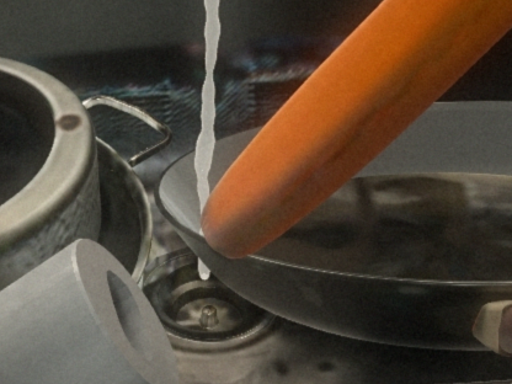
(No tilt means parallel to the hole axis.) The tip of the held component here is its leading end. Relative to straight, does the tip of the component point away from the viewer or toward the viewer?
away
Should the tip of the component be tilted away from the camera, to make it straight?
No
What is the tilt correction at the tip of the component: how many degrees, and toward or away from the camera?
10° toward the camera
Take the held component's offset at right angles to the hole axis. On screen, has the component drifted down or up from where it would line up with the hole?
Up
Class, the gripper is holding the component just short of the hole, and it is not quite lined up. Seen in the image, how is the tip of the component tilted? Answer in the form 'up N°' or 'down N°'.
down 12°
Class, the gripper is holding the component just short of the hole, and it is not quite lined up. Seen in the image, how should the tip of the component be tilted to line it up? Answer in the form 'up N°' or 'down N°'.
up 12°
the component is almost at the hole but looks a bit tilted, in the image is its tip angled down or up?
its tip is angled down.
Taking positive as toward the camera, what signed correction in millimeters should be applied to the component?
+4 mm
